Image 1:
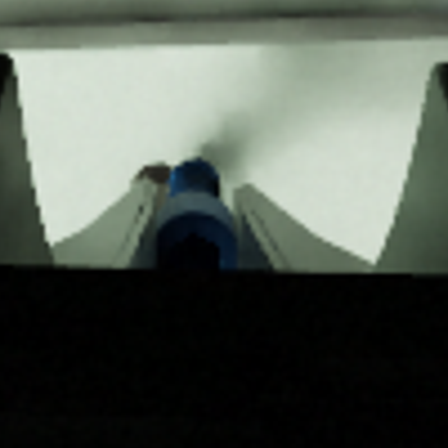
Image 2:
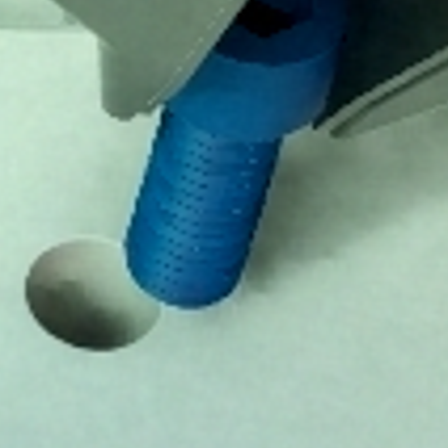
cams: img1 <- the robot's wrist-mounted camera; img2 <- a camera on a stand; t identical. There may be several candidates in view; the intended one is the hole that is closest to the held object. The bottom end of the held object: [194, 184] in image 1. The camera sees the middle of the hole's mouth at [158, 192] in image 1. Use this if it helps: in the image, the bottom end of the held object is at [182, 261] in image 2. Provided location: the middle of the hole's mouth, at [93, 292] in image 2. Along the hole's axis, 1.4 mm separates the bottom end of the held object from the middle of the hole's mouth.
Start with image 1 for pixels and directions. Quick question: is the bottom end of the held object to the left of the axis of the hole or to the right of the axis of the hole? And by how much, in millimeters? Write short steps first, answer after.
Leading end at [194, 184], hole at [158, 192]
Gap along the axis ≈ 1.4 mm
Pushed straight in, it lands at [194, 180]
Its miss has a component of 34.7 px to the right
Scale that way ≈ 6.25 px/mm
Offset = 34.7 / 6.25 = 5.6 mm
So: Right, 5.6 mm
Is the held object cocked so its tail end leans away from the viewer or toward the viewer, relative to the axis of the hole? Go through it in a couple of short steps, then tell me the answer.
Leading end at [194, 184]
20 mm back along its center line: [193, 236]
If it were straight, that would be at [190, 246]
The difference has a component of 9.9 px toward the viewer
At about 7.47 px/mm, that's 9.9 / 7.47 = 1.3 mm
Its tail end leans asin(1.3 / 20) = 4° that way, so its leading end points away from the viewer
So: Toward
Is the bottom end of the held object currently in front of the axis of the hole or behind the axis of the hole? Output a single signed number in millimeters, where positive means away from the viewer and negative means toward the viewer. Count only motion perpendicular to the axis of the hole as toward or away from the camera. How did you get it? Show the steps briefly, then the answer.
Image 1: leading end at [194, 184], hole at [158, 192]
Image 2: leading end at [182, 261], hole at [93, 292]
Let g be the gap along the axis, d the offset away from image 1's camera, and s the offset to the right in image 1
s ≈ 5.5 mm
In image 1 it looks -2.1 mm out along the axis: 0.39 g + 0.92 d - 0.03 s = -2.1
In image 2 it looks 3.5 mm out along the axis: 0.58 g - 0.81 d + 0.08 s = 3.5
Solving: g = 1.5 mm, d = -2.7 mm
So: -2.7
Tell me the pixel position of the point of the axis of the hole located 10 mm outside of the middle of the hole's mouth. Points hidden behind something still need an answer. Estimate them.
[154, 221]
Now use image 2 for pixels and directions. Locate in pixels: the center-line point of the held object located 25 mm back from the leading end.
[246, 21]
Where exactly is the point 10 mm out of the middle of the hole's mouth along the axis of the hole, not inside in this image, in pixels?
[114, 207]
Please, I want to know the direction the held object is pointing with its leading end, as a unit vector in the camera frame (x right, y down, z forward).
[-0.11, 0.66, 0.74]
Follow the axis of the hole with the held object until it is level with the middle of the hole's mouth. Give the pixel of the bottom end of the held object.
[179, 272]
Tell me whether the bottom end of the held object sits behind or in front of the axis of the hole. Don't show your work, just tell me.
Behind
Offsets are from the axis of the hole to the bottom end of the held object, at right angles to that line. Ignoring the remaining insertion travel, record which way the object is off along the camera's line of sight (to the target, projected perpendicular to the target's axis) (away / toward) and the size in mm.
Away, 3.3 mm
